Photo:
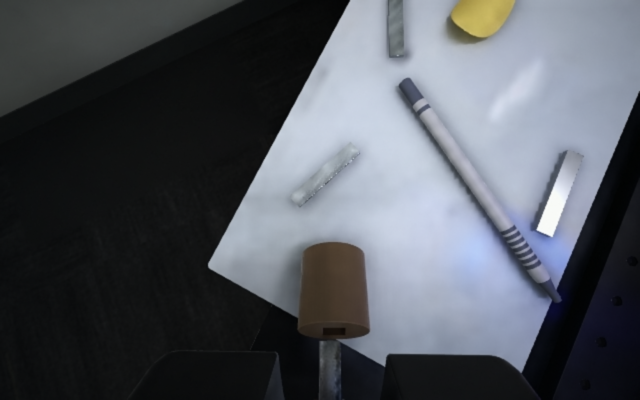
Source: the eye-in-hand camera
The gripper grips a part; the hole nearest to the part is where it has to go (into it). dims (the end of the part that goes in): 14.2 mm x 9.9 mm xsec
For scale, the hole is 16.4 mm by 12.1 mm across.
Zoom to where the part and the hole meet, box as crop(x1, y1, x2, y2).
crop(270, 290, 380, 400)
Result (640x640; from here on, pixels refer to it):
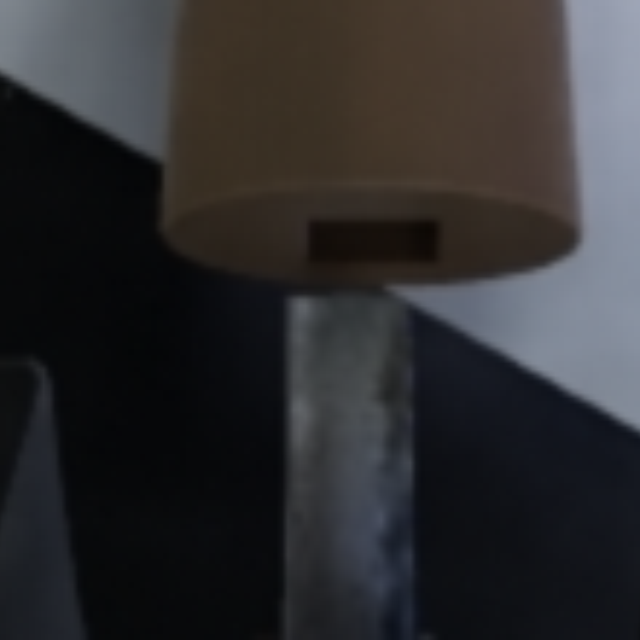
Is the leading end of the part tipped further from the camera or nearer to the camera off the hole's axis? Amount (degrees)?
11° nearer
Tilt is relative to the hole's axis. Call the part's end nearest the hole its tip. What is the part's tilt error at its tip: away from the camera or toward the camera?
The tip is off by 11° toward the camera.
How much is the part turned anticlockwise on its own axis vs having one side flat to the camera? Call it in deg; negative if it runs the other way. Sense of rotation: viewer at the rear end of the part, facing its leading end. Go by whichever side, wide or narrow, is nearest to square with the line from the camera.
-3
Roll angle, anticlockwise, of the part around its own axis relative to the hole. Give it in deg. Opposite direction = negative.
-4
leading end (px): (346, 294)
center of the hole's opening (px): (371, 241)
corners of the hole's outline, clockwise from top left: (298, 218), (441, 219), (438, 263), (307, 262)
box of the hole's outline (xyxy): [298, 218, 441, 263]
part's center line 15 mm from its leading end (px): (346, 493)
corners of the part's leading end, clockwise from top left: (287, 293), (290, 293), (409, 294), (397, 294)
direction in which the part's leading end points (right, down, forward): [0.01, -0.90, 0.43]
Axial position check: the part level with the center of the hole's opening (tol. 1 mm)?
no
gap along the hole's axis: 4.3 mm
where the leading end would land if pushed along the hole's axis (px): (346, 241)
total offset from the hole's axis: 2.2 mm
